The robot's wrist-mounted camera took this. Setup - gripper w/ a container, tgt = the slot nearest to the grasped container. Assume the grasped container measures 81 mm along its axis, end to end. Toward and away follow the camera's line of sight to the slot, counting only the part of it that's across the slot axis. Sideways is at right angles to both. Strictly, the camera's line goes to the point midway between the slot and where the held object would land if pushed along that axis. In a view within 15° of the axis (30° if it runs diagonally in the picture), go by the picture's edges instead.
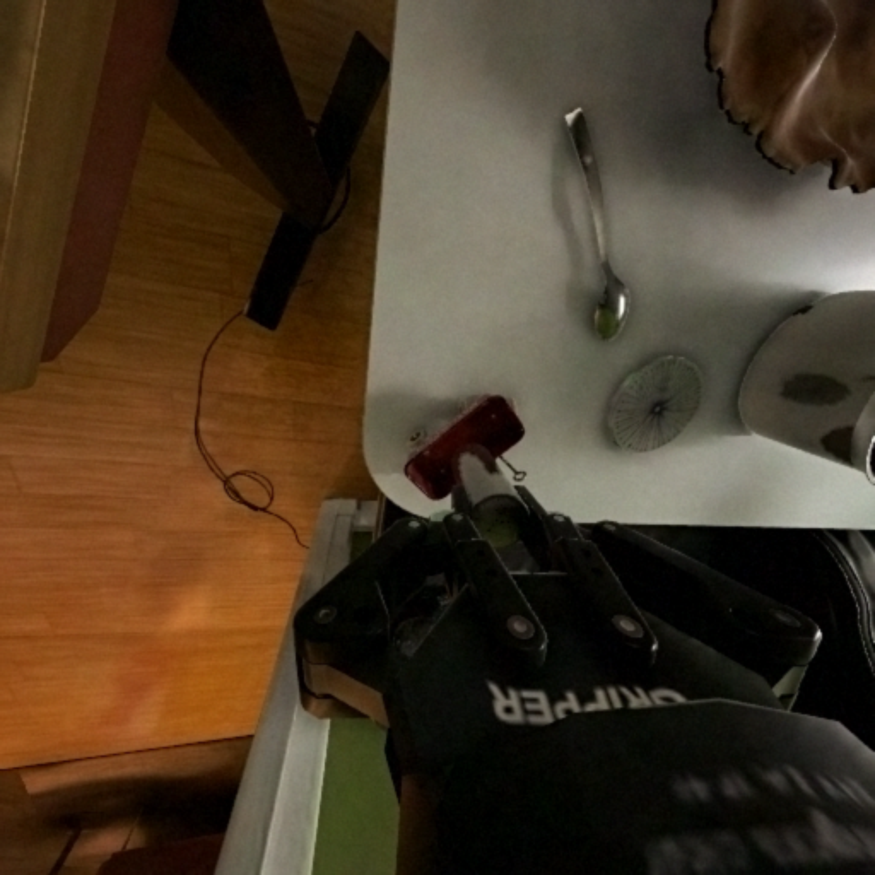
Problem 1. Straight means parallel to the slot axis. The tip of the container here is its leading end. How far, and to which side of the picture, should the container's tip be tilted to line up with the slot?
2° to the left
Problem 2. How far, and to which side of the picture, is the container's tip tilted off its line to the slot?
2° to the right
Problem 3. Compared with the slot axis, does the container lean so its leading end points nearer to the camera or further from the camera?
further
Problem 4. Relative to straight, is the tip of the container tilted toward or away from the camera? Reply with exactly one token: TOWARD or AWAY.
AWAY
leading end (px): (471, 462)
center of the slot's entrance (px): (465, 451)
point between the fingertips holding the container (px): (486, 499)
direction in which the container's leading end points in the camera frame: [-0.05, -0.28, 0.96]
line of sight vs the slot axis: 31°
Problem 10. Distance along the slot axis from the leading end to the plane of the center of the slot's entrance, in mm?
Unclear at this size: about 13 to 38 mm. A closer look would help.
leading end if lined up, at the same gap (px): (471, 462)
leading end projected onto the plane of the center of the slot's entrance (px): (465, 451)
